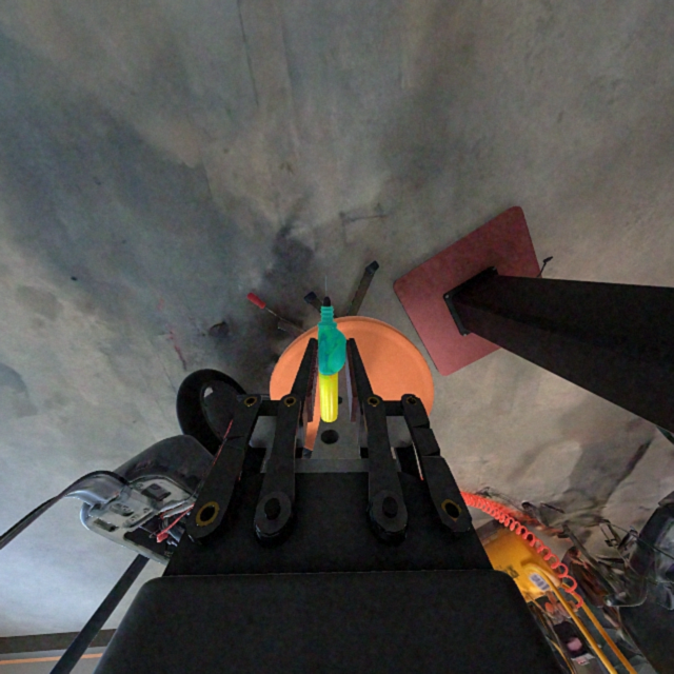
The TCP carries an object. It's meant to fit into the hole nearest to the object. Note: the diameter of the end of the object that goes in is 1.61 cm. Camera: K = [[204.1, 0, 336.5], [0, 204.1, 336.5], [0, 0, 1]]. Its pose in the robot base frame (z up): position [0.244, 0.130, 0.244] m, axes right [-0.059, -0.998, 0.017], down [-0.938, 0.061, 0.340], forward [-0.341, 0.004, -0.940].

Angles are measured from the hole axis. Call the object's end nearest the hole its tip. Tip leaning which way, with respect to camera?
Toward the camera.

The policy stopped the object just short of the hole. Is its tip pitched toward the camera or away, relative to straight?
Its tip is pitched toward the camera.

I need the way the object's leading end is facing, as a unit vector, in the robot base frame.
[-1.00, 0.05, 0.08]

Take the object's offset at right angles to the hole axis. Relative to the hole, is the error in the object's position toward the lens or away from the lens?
Toward the lens

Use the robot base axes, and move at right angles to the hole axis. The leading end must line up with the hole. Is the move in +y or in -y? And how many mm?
+y, 0.8 mm

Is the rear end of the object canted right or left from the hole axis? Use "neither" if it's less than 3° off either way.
neither

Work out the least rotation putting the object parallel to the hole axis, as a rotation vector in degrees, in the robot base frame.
[0, -4, 1]

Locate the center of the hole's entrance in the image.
[329, 436]

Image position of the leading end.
[329, 419]

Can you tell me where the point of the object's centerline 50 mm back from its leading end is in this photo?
[328, 370]

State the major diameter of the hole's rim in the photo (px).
18 px

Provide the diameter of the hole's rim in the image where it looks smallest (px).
14 px

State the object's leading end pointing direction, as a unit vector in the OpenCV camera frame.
[0.01, 0.96, 0.27]

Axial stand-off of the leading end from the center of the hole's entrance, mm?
34.6 mm

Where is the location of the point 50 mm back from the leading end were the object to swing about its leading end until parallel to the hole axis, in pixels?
[327, 372]

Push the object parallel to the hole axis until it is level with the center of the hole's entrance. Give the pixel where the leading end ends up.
[330, 446]
